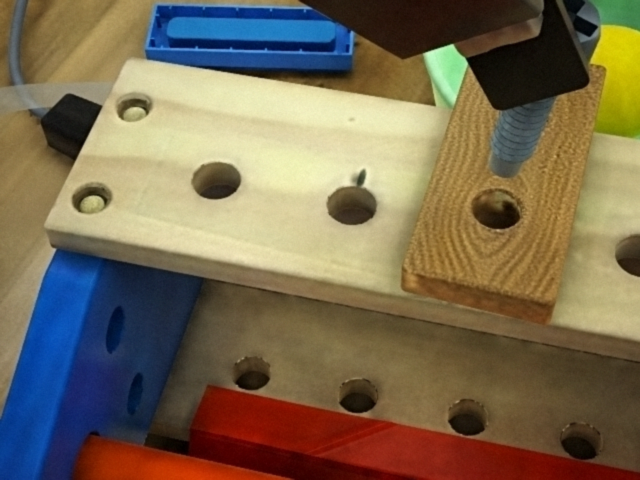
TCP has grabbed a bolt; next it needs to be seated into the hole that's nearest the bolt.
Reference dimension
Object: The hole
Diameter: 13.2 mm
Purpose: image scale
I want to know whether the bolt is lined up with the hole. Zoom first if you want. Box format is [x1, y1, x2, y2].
[400, 80, 570, 250]
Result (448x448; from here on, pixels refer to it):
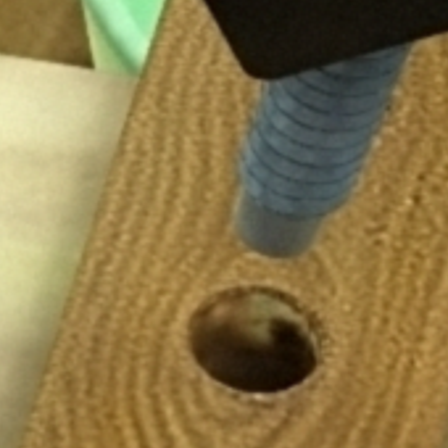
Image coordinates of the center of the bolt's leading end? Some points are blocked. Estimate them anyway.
(274, 227)
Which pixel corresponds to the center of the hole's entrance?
(256, 339)
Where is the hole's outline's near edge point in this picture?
(247, 389)
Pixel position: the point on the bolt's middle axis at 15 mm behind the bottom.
(313, 126)
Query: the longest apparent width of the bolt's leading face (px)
87
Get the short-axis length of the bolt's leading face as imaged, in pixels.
64
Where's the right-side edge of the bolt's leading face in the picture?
(316, 238)
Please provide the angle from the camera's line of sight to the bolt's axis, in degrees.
42
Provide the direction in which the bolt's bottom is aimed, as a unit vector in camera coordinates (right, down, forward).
[-0.11, 0.57, 0.81]
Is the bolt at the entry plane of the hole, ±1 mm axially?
no
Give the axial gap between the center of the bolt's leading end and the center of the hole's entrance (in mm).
17.4
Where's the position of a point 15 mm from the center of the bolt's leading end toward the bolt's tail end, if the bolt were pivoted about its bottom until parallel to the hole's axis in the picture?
(292, 122)
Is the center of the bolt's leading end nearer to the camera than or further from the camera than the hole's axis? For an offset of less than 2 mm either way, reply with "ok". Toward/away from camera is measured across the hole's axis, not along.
ok
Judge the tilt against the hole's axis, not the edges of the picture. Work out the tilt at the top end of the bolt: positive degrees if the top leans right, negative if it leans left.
+8°
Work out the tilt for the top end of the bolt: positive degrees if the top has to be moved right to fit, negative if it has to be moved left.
-8°
